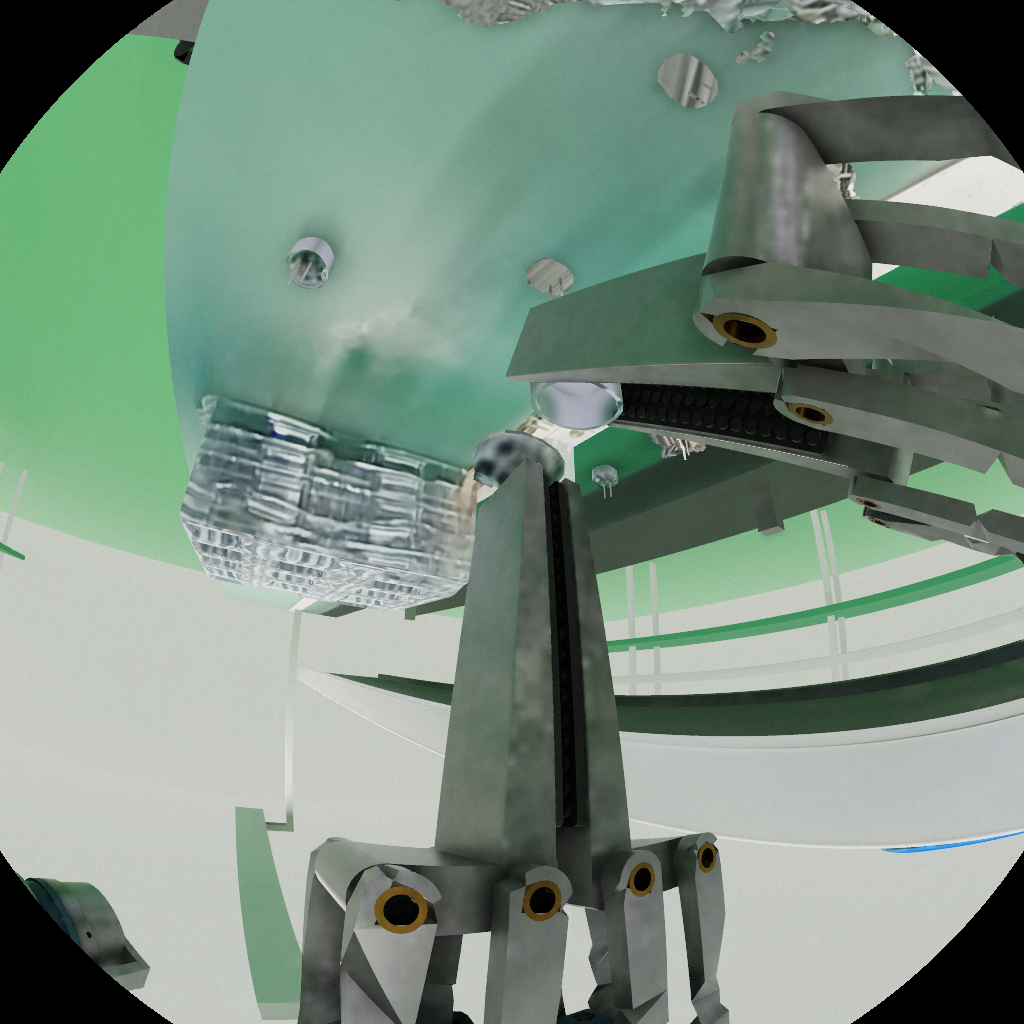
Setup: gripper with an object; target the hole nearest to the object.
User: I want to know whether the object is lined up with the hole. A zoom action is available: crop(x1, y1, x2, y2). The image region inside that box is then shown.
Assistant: crop(340, 260, 700, 620)
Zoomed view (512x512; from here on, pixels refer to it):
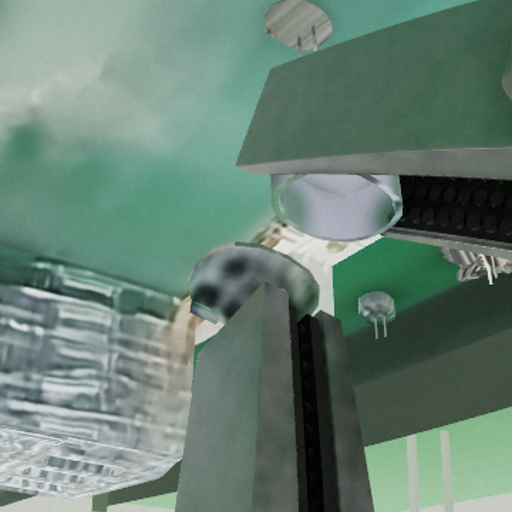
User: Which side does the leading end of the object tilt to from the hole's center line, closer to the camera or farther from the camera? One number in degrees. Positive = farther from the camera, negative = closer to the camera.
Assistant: 18
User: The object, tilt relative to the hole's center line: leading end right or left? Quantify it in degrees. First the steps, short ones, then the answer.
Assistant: Leading end at [254, 289]
10 mm back along its center line: [253, 330]
If it were straight, that would be at [253, 340]
The difference has a component of 1.4 px right
At about 5.83 px/mm, that's 1.4 / 5.83 = 0.2 mm
Its rear end leans asin(0.2 / 10) = 1° that way, so its leading end points left
=> Left, 1 degree
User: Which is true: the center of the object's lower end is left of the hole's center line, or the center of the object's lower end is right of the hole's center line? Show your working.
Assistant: Leading end at [254, 289], hole at [338, 207]
Gap along the axis ≈ 19.1 mm
Pushed straight in, it lands at [256, 203]
Its miss has a component of 82.7 px left
Scale that way ≈ 5.1 px/mm
Offset = 82.7 / 5.1 = 16.2 mm
=> Left
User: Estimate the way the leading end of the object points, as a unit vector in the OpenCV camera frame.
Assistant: [0.02, -0.78, 0.63]
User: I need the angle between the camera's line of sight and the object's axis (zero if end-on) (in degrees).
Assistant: 44 degrees
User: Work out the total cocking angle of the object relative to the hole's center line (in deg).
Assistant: 18 degrees
